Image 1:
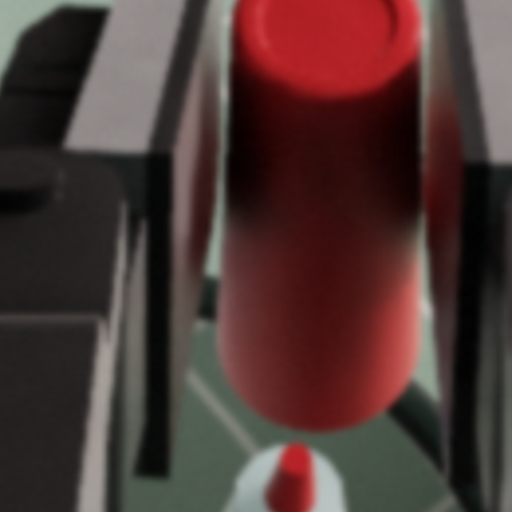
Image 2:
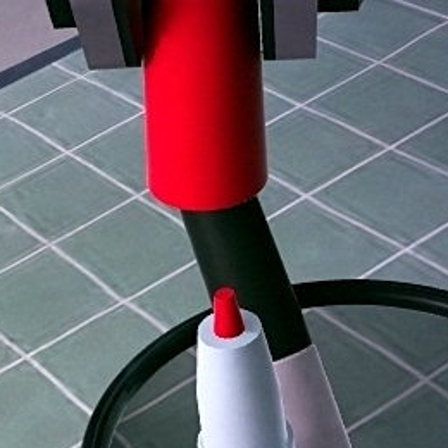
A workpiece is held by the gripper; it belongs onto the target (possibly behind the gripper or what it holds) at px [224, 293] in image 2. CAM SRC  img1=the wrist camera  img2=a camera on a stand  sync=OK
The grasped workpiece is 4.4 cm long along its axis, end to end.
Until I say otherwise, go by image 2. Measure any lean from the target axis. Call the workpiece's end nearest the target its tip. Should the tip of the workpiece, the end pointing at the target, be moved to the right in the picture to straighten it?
Yes
